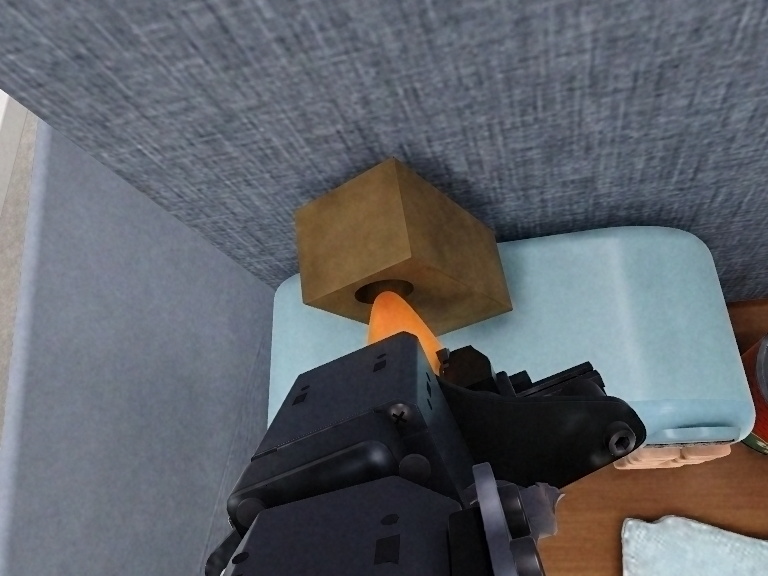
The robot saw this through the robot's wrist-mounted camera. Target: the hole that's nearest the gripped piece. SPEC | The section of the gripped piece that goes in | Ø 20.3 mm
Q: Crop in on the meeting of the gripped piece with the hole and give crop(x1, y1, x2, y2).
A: crop(320, 230, 440, 350)
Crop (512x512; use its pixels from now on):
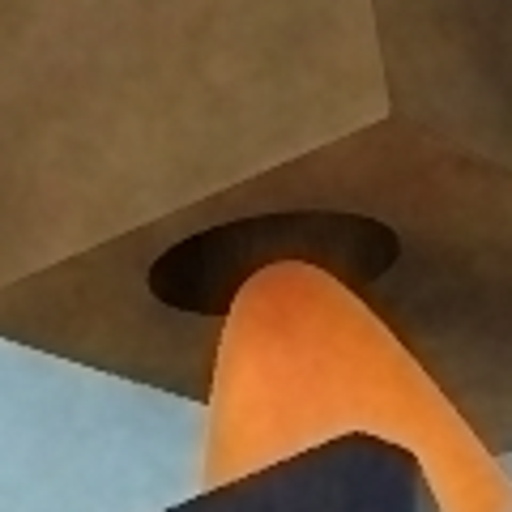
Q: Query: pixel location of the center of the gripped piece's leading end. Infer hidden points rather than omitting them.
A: [274, 266]
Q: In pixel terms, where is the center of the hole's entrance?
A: [274, 265]
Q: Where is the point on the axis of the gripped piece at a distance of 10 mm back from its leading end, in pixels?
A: [307, 378]
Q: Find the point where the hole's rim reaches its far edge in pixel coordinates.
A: [281, 312]
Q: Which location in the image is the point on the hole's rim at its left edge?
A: [147, 285]
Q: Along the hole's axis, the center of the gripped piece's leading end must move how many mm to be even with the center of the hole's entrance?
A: 4 mm
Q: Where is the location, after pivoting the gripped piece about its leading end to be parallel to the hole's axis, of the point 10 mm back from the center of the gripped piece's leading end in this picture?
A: [292, 382]
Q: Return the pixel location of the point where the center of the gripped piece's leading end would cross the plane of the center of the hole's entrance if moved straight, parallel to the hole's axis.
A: [267, 226]
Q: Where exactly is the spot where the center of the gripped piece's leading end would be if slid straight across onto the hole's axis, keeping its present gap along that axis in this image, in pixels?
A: [280, 304]
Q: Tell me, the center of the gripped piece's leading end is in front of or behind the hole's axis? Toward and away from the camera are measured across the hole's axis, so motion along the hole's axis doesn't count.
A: In front
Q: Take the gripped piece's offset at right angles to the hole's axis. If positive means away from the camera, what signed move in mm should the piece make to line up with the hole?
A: +8 mm
